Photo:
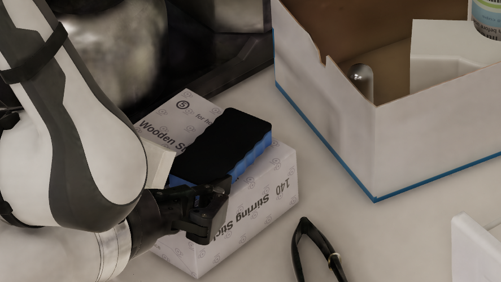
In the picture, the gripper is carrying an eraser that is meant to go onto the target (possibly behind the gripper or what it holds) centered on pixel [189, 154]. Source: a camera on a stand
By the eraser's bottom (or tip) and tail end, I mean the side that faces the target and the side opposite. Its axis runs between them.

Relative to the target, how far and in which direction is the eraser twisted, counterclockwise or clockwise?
It's twisted 9° counterclockwise.
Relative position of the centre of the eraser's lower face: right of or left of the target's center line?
right
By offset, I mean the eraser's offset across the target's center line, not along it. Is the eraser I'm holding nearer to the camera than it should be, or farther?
It's nearer than it should be.
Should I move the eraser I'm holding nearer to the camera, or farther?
I should move it farther.
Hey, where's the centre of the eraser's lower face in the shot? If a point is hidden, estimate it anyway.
[221, 164]
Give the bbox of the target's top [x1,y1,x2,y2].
[82, 86, 296, 226]
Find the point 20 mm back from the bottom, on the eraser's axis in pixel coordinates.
[220, 148]
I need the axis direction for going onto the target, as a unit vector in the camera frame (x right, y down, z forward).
[0.04, 0.76, 0.64]
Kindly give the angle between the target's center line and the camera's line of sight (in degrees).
49°
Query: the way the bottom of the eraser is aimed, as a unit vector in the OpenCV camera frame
[0.04, 0.76, 0.65]
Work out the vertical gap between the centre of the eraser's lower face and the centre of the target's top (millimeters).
1.8 mm
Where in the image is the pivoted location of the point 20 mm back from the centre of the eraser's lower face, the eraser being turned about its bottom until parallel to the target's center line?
[220, 147]
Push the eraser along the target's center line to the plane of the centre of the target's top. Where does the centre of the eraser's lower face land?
[221, 165]
